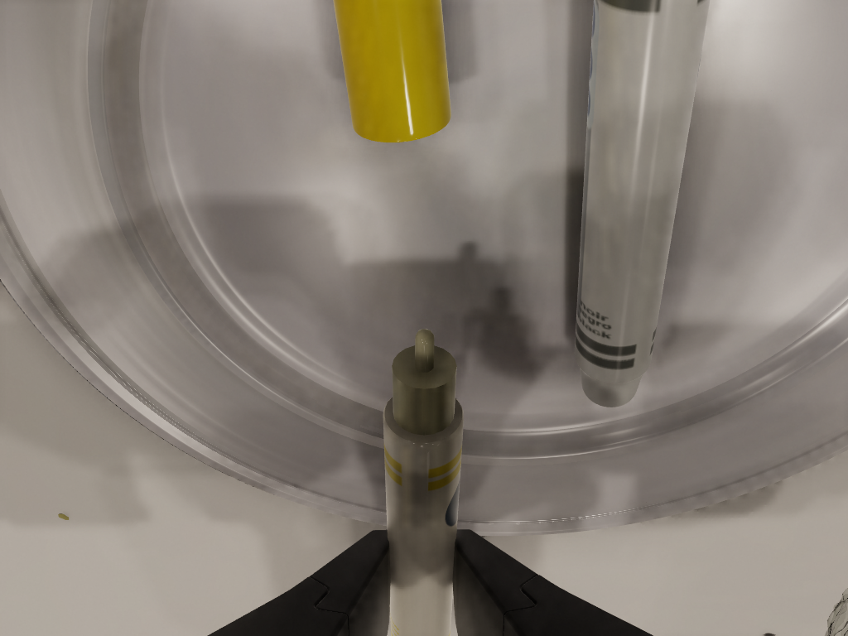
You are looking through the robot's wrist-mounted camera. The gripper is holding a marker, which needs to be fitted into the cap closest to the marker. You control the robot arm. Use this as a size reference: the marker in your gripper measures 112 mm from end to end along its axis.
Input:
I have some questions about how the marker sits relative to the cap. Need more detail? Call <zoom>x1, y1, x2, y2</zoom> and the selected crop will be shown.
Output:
<zoom>170, 40, 630, 500</zoom>
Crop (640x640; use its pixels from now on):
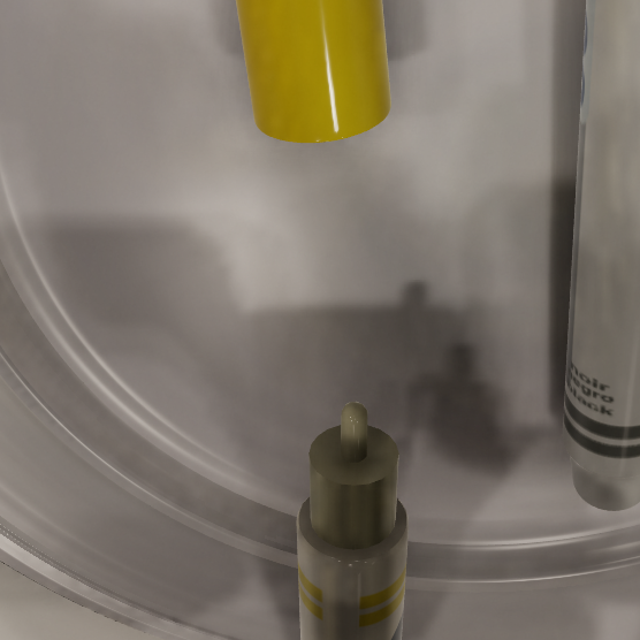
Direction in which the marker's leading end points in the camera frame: [0.01, -0.77, -0.64]
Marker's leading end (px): (354, 404)
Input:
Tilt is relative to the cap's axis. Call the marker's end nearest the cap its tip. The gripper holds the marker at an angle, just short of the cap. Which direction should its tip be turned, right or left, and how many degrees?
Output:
Left, 6 degrees
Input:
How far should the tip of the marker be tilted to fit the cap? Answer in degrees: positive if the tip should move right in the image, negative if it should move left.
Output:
-6°
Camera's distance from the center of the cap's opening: 11.7 cm
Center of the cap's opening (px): (322, 111)
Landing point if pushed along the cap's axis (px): (323, 153)
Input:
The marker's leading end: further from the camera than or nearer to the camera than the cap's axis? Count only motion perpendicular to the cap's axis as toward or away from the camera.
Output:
Nearer
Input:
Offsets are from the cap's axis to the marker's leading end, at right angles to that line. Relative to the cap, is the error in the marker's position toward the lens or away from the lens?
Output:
Toward the lens
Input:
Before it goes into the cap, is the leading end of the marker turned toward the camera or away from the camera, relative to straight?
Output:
toward
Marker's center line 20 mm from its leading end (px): (352, 522)
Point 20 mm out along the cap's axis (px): (342, 273)
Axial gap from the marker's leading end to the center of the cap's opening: 32.0 mm
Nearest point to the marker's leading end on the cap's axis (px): (352, 355)
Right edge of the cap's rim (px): (388, 103)
